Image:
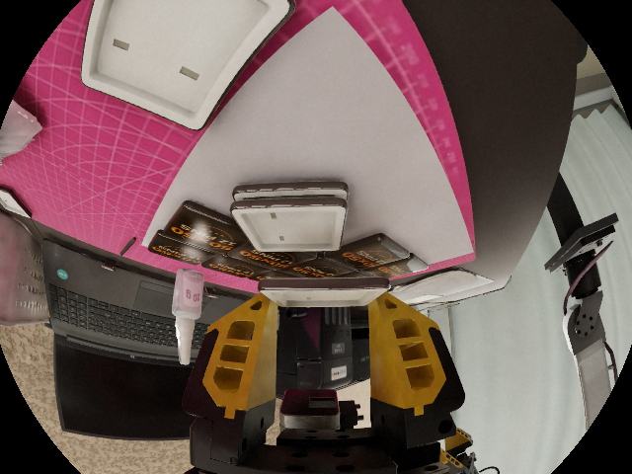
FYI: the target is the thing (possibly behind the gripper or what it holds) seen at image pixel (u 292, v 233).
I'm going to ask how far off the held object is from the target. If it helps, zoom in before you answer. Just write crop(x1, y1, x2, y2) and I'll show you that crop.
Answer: crop(170, 130, 450, 410)
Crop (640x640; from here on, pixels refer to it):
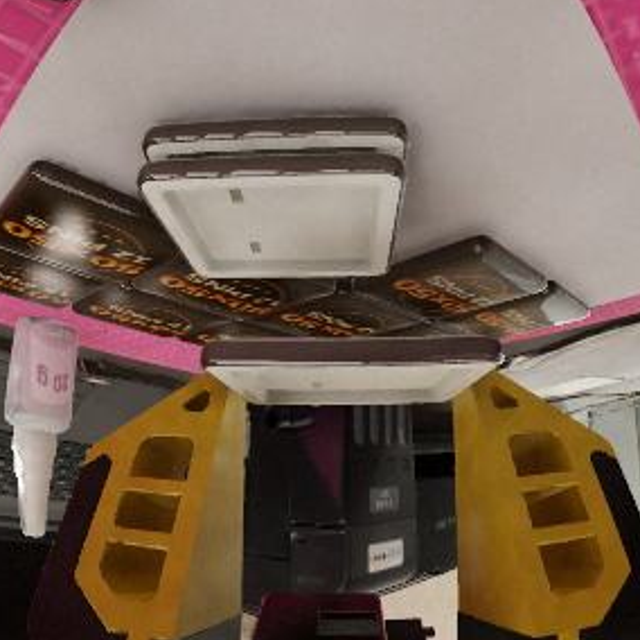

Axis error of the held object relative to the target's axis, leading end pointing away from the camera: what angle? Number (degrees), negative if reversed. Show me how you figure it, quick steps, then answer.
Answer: If it were straight, the held object would be seen about 78° from end-on
It's seen about 78° from end-on
Its rear end leans 78 - 78 = 0°
=> 0

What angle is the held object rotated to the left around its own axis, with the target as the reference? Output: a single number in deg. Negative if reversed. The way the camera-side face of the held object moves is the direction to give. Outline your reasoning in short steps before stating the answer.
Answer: Across its leading end, its midline runs from (236, 359) to (463, 356)
Matched to the target, that would run from (236, 359) to (463, 356)
So it's rolled about 0°
=> 0

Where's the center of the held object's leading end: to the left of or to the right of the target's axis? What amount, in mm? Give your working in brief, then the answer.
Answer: Leading end at (350, 359), target at (280, 237)
Gap along the axis ≈ 26.0 mm
Pushed straight on, it lands at (348, 243)
Its miss has a component of 68.2 px to the right
Scale that way ≈ 4.59 px/mm
Offset = 68.2 / 4.59 = 14.9 mm
=> right, 14.9 mm

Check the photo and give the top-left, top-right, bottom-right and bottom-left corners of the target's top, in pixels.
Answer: (127, 179), (411, 171), (389, 277), (197, 279)

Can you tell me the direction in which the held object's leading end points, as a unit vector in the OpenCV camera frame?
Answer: [0.00, -0.91, 0.41]
